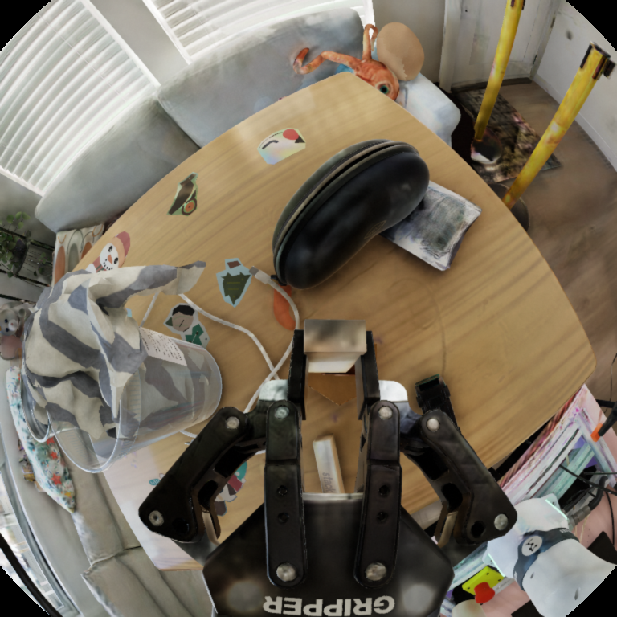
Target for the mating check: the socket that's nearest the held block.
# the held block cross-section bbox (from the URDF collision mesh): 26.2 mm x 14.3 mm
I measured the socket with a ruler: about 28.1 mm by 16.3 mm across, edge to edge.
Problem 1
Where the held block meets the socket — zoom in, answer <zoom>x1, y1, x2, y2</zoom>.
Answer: <zoom>240, 270, 400, 430</zoom>
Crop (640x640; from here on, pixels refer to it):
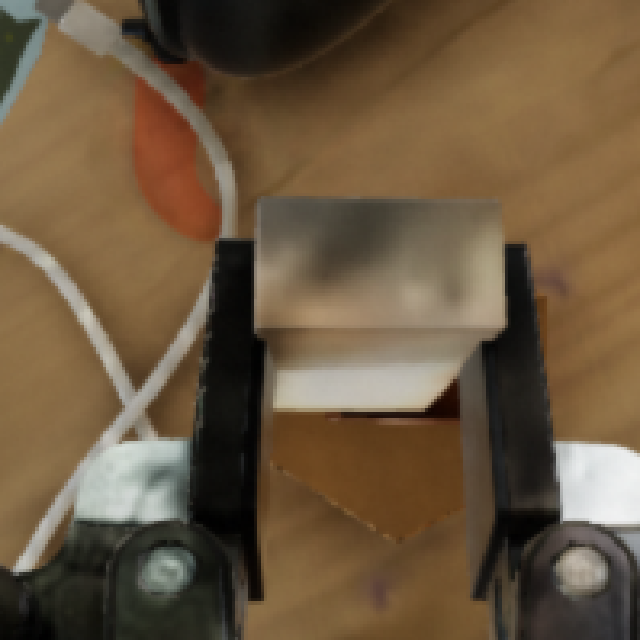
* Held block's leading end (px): (349, 369)
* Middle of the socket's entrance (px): (401, 379)
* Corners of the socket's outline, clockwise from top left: (326, 333), (478, 335), (476, 424), (324, 421)
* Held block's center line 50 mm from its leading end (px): (366, 310)
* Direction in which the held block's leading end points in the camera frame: [0.02, 0.34, 0.94]
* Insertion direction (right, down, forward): [0.22, 0.19, 0.96]
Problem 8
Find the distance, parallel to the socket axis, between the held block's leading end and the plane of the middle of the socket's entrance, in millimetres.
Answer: Hard to tell from nearly end-on: probably 12 to 33 mm. A side view would help.
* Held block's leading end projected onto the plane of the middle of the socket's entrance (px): (363, 368)
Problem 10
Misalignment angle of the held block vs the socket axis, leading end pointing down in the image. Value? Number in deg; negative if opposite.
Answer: 9
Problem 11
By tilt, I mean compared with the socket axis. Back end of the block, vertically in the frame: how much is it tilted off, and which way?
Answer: 9°, up
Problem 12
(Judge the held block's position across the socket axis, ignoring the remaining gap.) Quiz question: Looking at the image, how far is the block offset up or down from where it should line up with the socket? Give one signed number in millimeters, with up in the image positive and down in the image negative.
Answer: +2.0 mm
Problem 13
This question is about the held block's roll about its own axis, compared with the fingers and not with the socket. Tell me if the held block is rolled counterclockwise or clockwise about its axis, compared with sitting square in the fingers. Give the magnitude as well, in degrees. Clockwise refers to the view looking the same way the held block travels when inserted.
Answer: Counterclockwise, 1 degree
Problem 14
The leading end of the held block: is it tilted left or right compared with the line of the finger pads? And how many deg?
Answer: Left, 1 degree
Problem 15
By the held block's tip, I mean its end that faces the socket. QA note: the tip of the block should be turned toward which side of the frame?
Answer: Right
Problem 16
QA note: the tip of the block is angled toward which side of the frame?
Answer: Left
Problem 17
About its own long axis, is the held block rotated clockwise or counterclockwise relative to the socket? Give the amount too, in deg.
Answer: Counterclockwise, 2 degrees
